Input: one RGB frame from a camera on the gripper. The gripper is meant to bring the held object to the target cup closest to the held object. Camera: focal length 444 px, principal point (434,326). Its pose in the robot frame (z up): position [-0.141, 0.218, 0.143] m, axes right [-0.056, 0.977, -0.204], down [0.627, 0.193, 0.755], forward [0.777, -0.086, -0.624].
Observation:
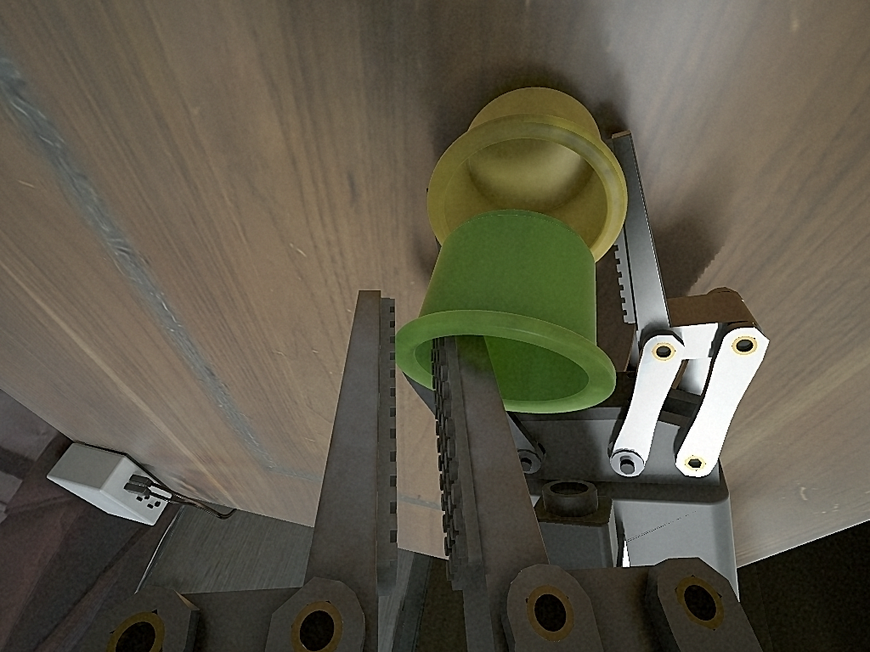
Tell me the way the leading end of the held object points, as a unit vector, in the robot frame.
[-0.22, 0.00, -0.97]
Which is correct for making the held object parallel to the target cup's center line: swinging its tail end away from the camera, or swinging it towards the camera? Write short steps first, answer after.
If it were straight, the held object would be seen about 41° from end-on
It's seen about 54° from end-on
Its tail end leans 54 - 41 = 13° away from the camera, so its leading end points towards the camera
=> towards
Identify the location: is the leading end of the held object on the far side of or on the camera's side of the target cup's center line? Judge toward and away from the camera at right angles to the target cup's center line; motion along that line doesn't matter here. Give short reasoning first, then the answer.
Leading end at (516,256), target cup at (521,217)
Gap along the axis ≈ 14.7 mm
Pushed straight in, it lands at (520,222)
Its miss has a component of 5.7 px away from the camera
Scale that way ≈ 2.95 px/mm
Offset = 5.7 / 2.95 = 1.9 mm
=> far side
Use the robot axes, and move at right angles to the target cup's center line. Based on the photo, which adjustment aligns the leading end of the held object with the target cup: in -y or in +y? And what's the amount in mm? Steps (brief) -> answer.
Move right ≈ -0.1 mm, along [-0.09, 1.00, 0.00]
Move away from the camera ≈ -1.9 mm, along [1.00, 0.09, 0.00]
y: -0.1 × 1.0 + -1.9 × 0.09 = -0.3 mm
=> -y, 0.3 mm
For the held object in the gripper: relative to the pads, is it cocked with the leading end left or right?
right
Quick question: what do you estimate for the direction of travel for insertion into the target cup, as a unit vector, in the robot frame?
[0.00, 0.00, -1.00]
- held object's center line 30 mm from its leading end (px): (499,360)
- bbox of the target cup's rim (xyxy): [442, 139, 607, 276]
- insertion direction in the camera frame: [0.20, -0.75, 0.62]
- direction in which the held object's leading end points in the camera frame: [0.21, -0.88, 0.44]
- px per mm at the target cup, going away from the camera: 3.0
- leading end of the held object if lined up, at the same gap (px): (516,251)
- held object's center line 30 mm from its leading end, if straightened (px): (504,345)
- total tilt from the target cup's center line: 13°
